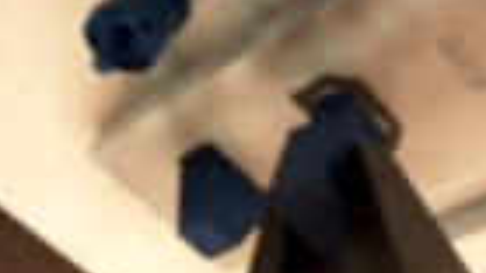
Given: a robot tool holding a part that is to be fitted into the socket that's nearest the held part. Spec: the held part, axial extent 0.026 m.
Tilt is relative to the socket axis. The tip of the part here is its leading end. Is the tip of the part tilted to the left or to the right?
The tip is tilted to the right.
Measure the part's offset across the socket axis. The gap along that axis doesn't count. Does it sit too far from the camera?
No.
